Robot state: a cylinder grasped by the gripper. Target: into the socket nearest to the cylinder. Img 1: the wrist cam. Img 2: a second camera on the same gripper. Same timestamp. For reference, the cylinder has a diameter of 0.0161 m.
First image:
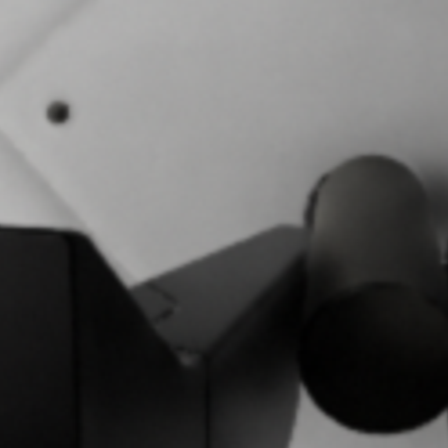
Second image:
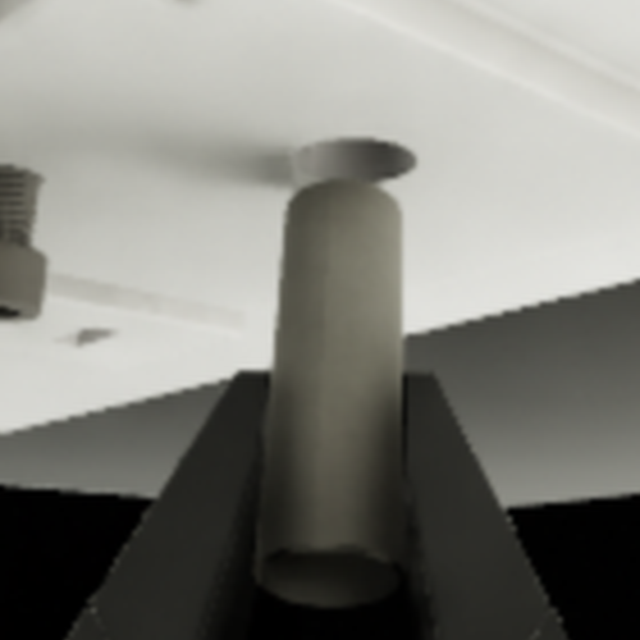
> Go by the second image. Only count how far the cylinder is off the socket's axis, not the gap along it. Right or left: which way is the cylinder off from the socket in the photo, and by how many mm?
Left, 1.3 mm
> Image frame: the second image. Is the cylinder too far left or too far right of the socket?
left
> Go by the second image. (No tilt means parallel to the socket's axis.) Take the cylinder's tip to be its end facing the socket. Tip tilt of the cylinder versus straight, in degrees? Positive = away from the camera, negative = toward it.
+19°
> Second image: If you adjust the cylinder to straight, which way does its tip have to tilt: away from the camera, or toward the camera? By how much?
Toward the camera, 19 degrees
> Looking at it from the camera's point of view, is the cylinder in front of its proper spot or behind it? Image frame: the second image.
behind
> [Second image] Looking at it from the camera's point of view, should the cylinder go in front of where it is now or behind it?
front
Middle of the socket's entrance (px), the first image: (361, 218)
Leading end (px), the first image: (371, 207)
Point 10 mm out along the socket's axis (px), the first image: (361, 216)
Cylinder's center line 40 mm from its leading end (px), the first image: (379, 322)
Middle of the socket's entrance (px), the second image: (353, 162)
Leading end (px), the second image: (344, 213)
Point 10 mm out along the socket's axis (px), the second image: (353, 232)
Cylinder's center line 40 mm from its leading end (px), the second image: (332, 496)
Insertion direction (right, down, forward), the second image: [-0.01, -0.90, 0.44]
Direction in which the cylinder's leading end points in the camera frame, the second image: [0.01, -0.70, 0.71]
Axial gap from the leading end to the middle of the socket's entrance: 6.9 mm
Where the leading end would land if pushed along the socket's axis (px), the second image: (344, 166)
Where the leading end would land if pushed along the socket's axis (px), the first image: (370, 208)
